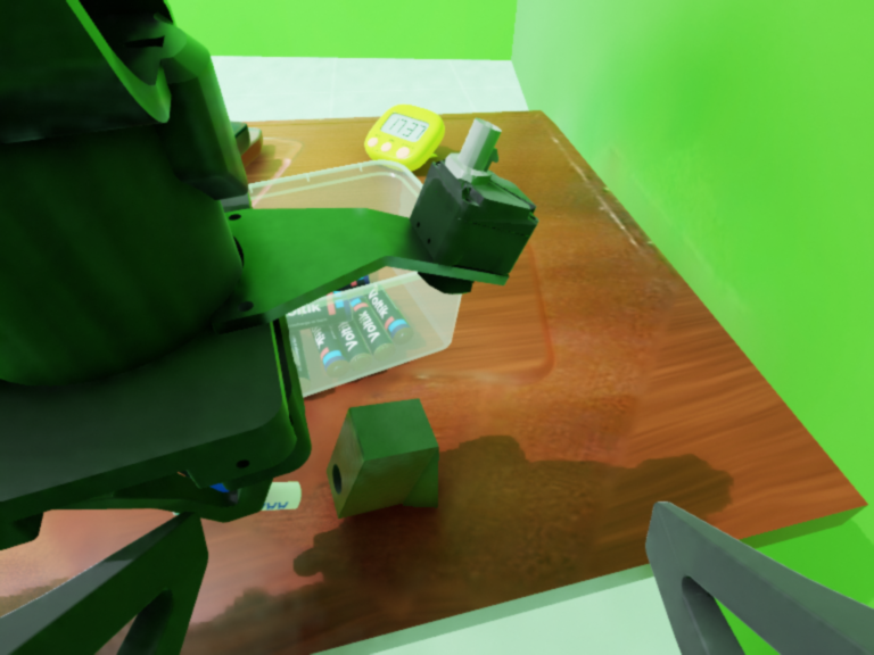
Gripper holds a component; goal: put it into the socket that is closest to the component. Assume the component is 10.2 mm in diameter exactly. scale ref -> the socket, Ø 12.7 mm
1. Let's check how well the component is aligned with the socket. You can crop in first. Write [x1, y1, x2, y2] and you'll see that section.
[240, 420, 360, 540]
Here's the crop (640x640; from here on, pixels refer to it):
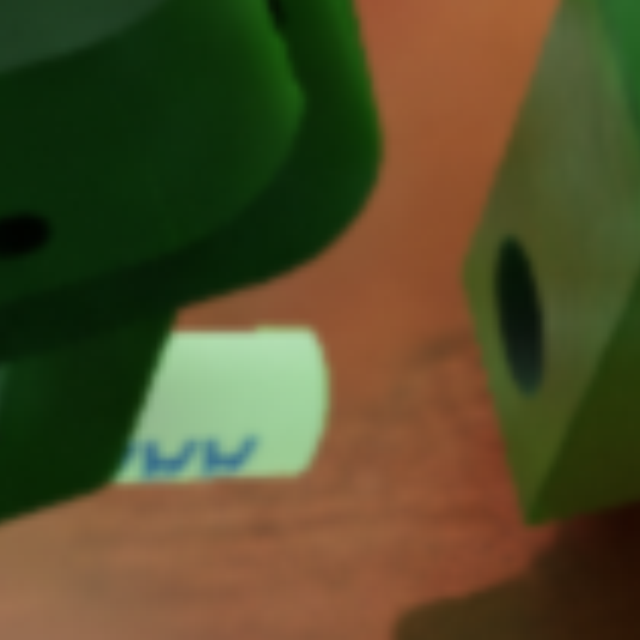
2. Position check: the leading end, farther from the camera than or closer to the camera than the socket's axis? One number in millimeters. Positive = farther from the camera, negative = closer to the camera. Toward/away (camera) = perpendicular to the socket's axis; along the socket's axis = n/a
-3.1
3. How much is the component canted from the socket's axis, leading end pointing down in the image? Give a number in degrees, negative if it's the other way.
9
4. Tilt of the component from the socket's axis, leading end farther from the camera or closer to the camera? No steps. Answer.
Farther
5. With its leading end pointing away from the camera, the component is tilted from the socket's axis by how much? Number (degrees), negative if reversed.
10
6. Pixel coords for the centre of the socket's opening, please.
[519, 316]
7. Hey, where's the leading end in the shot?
[306, 400]
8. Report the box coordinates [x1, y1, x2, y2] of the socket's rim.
[495, 235, 544, 398]
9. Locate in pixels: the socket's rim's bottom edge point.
[530, 398]
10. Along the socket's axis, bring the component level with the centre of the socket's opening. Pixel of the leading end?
[535, 351]
